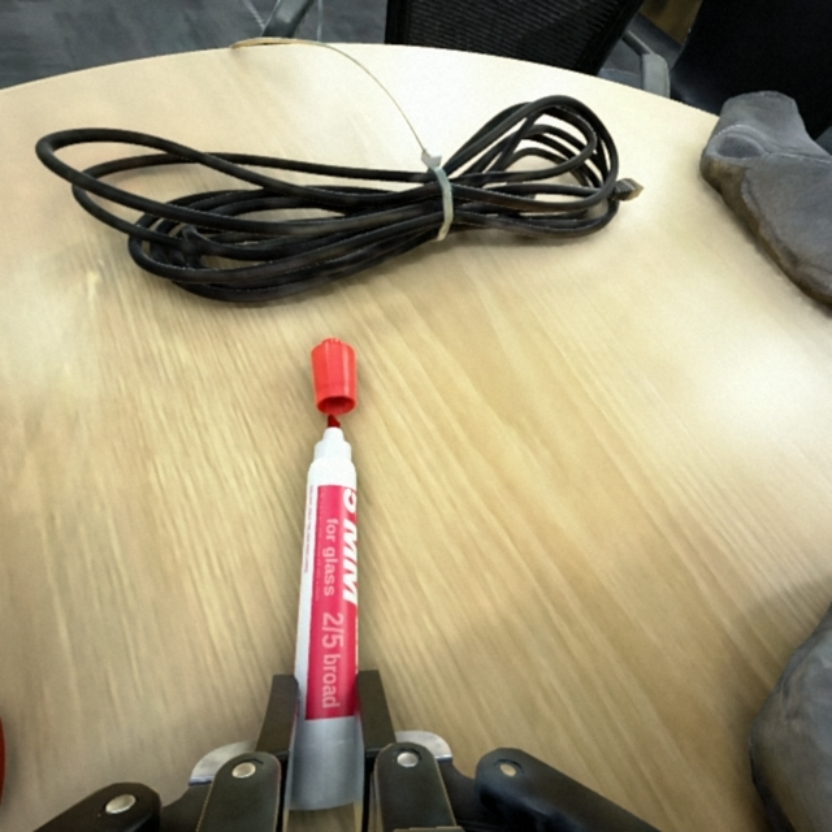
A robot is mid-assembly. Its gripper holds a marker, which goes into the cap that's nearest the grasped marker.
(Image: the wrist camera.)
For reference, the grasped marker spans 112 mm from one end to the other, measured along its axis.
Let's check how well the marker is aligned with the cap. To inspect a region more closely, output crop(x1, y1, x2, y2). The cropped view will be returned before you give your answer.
crop(270, 380, 410, 520)
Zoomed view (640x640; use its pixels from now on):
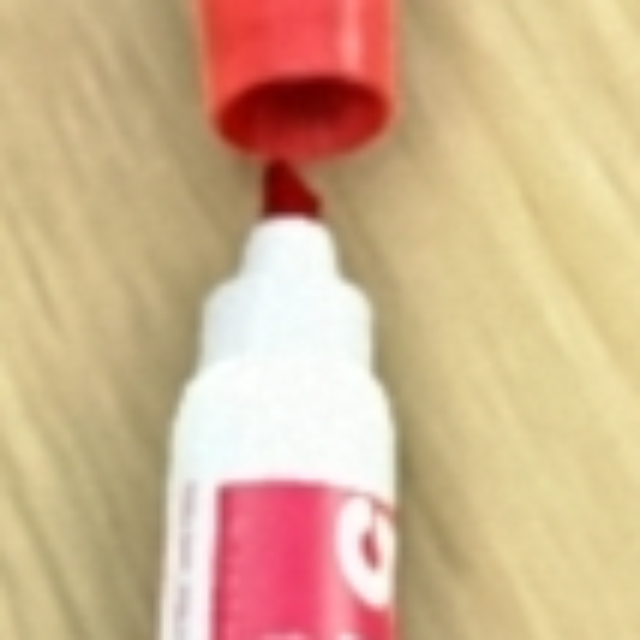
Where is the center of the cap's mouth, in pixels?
[302, 118]
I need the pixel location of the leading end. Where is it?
[284, 168]
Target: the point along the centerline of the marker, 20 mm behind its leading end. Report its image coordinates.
[276, 388]
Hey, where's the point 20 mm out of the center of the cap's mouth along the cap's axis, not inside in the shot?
[318, 337]
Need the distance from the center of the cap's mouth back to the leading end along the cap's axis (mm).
3.4 mm
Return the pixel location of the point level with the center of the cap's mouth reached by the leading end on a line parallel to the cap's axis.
[281, 133]
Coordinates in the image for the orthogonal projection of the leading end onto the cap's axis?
[305, 153]
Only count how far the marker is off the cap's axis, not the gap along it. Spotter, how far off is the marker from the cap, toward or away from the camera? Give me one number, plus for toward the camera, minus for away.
-2.2 mm
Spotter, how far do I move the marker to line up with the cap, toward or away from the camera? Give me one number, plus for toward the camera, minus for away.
+2.2 mm
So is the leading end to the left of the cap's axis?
Yes
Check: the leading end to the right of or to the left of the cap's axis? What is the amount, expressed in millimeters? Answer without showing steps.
Left, 1.8 mm
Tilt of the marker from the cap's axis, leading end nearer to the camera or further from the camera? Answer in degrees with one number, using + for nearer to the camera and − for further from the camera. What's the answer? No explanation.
-2
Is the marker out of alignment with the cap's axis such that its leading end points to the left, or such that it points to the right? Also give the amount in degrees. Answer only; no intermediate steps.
Right, 5 degrees
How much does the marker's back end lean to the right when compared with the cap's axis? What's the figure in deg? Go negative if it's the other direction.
-5
